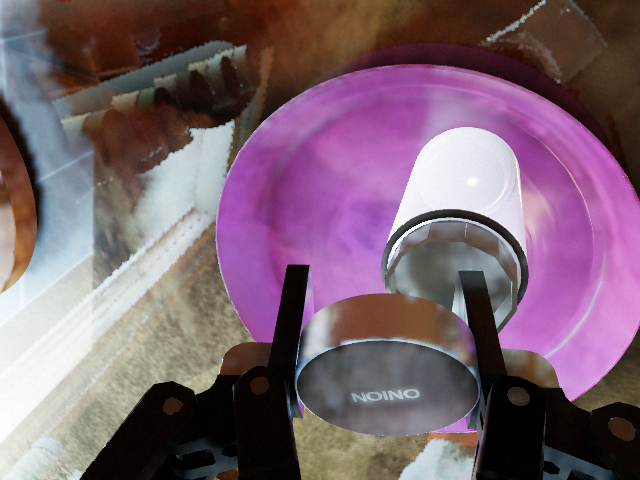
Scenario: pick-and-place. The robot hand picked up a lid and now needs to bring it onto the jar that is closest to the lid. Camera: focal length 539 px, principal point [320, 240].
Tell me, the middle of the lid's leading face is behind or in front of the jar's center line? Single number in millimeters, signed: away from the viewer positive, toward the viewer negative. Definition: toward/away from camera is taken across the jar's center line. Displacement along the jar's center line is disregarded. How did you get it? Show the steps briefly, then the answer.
Leading end at [385, 349], jar at [448, 294]
Gap along the axis ≈ 26.7 mm
Pushed straight on, it lands at [401, 289]
Its miss has a component of 5.7 px away from the viewer
Scale that way ≈ 2.85 px/mm
Offset = 5.7 / 2.85 = 2.0 mm
Answer: +2.0

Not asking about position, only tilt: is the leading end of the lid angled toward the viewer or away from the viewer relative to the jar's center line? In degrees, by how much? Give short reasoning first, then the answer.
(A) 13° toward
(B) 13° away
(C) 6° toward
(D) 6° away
Leading end at [385, 349]
10 mm back along its center line: [385, 384]
If it were straight, that would be at [378, 376]
The difference has a component of 7.1 px away from the viewer
At about 3.1 px/mm, that's 7.1 / 3.1 = 2.3 mm
Its rear end leans asin(2.3 / 10) = 13° that way, so its leading end points toward the viewer
Answer: A

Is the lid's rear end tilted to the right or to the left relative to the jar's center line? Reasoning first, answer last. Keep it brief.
Leading end at [385, 349]
10 mm back along its center line: [385, 384]
If it were straight, that would be at [378, 376]
The difference has a component of 8.4 px to the right
At about 4.29 px/mm, that's 8.4 / 4.29 = 2.0 mm
Its rear end leans asin(2.0 / 10) = 12° that way, so its leading end points to the left
Answer: right
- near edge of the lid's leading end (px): [398, 293]
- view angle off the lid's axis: 55°
